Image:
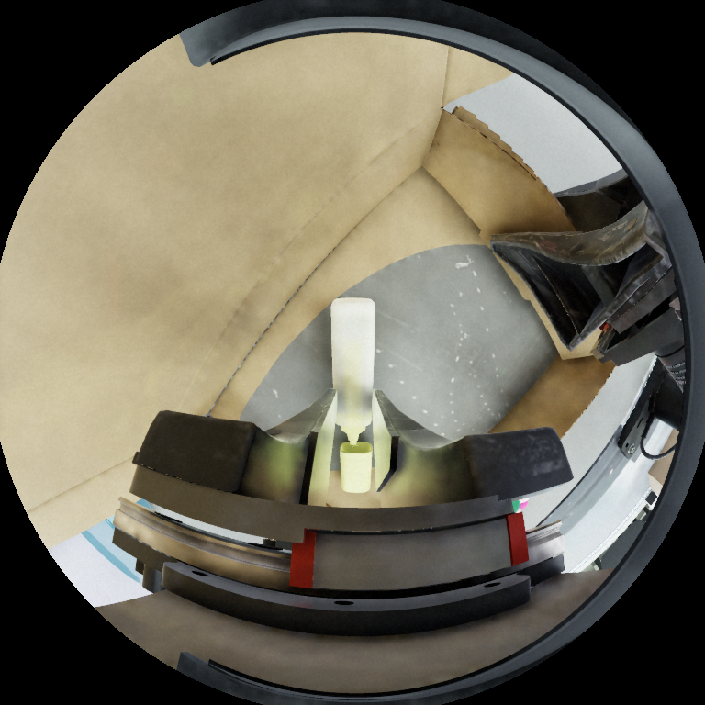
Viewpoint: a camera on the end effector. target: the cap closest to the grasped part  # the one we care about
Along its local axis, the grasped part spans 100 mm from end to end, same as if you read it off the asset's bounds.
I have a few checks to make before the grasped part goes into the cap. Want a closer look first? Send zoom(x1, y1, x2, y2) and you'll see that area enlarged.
zoom(300, 390, 400, 490)
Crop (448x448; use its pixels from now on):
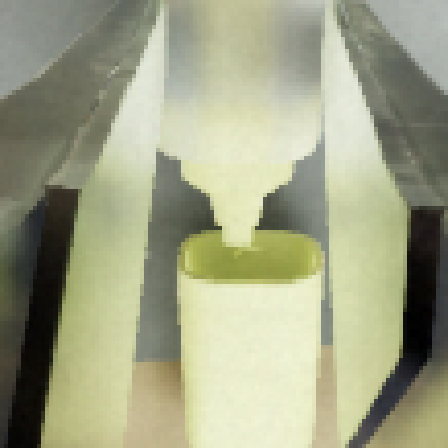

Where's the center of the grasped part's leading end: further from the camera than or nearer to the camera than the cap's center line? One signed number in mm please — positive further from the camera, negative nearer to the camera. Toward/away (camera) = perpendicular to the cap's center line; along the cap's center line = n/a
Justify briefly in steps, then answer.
Leading end at (236, 242), cap at (250, 256)
Gap along the axis ≈ 7.1 mm
Pushed straight in, it lands at (237, 277)
Its miss has a component of 21.1 px nearer to the camera
Scale that way ≈ 3.54 px/mm
Offset = 21.1 / 3.54 = 6.0 mm
=> -6.0

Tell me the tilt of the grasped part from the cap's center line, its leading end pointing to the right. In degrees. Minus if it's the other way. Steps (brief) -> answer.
Leading end at (236, 242)
30 mm back along its center line: (237, 91)
If it were straight, that would be at (235, 73)
The difference has a component of 1.7 px to the right
At about 6.98 px/mm, that's 1.7 / 6.98 = 0.2 mm
Its rear end leans asin(0.2 / 30) = 0° that way
=> 0

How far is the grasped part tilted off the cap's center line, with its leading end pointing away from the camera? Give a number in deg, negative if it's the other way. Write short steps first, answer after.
If it were straight, the grasped part would be seen about 55° from end-on
It's seen about 46° from end-on
Its rear end leans 55 - 46 = 9° nearer to the camera, so its leading end points further from the camera
=> 9

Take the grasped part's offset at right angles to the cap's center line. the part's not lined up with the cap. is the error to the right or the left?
to the left

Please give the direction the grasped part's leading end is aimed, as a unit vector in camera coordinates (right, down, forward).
[0.00, 0.92, 0.40]

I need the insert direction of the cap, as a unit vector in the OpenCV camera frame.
[0.01, 0.97, 0.24]

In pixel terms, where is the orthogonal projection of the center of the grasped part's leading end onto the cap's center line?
(250, 221)
